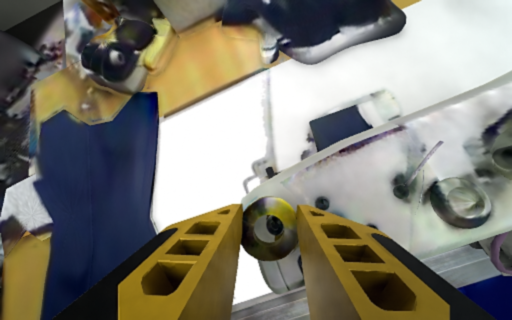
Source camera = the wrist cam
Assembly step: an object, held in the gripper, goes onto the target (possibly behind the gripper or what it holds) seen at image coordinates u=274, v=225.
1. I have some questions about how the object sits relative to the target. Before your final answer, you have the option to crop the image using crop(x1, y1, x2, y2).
crop(230, 180, 330, 280)
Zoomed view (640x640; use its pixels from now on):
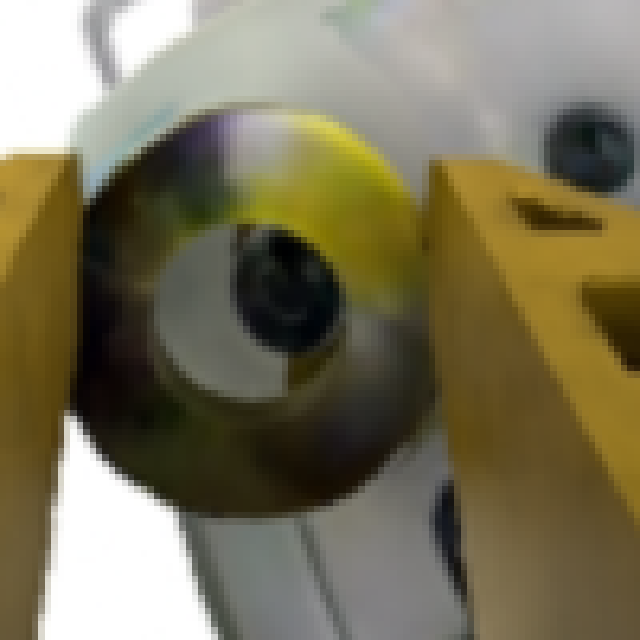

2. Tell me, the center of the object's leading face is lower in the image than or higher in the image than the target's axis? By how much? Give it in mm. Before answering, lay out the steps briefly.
Leading end at [245, 299], target at [287, 293]
Gap along the axis ≈ 4.7 mm
Pushed straight on, it lands at [249, 290]
Its miss has a component of 2.6 px toward the top of the picture
Scale that way ≈ 10.95 px/mm
Offset = 2.6 / 10.95 = 0.2 mm
Answer: 0.2 mm higher

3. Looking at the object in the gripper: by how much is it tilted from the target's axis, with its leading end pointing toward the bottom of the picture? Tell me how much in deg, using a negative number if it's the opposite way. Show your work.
Leading end at [245, 299]
10 mm back along its center line: [243, 346]
If it were straight, that would be at [233, 321]
The difference has a component of 25.7 px toward the bottom of the picture
At about 12.82 px/mm, that's 25.7 / 12.82 = 2.0 mm
Its back end leans asin(2.0 / 10) = 12° that way, so its leading end points toward the top of the picture
Answer: -12

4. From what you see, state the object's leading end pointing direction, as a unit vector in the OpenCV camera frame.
[0.09, 0.01, 1.00]
